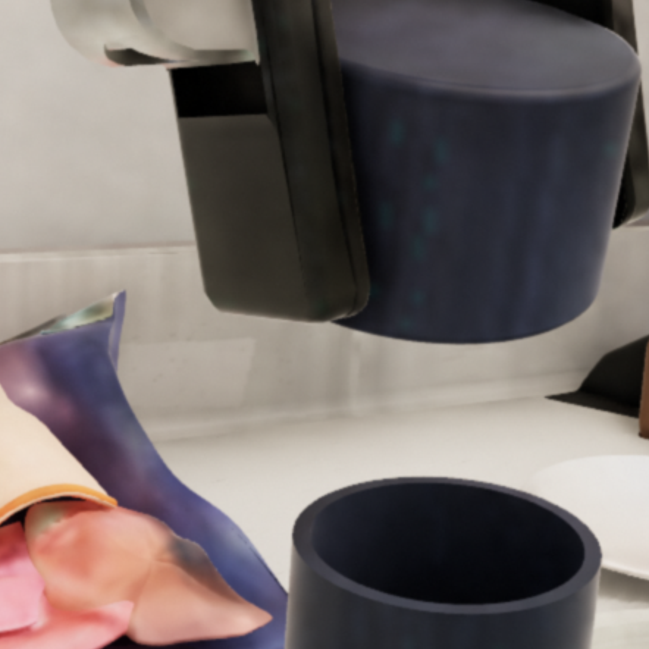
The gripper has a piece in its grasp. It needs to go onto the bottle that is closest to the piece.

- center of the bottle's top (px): [448, 537]
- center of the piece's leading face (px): [420, 259]
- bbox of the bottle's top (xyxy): [291, 476, 600, 614]
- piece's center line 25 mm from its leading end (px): [448, 55]
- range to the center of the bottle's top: 16.6 cm
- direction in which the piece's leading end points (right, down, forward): [-0.15, 0.91, 0.38]
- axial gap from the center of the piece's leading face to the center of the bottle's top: 32 mm
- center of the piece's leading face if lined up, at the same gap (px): [472, 275]
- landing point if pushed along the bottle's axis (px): [399, 514]
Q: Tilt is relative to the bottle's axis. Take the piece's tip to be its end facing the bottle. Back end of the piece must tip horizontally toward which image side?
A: Left
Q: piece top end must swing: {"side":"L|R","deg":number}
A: {"side":"L","deg":3}
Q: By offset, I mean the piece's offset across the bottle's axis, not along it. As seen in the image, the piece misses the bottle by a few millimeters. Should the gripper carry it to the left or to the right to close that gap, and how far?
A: To the right, 6 mm
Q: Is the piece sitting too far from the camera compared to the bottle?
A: Yes
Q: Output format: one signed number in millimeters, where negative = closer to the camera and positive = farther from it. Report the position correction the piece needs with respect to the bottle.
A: -5
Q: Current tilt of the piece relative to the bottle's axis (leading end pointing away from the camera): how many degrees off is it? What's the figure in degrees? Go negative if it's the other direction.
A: 11
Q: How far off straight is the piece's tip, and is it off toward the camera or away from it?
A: 11°, away from the camera
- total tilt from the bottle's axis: 11 degrees
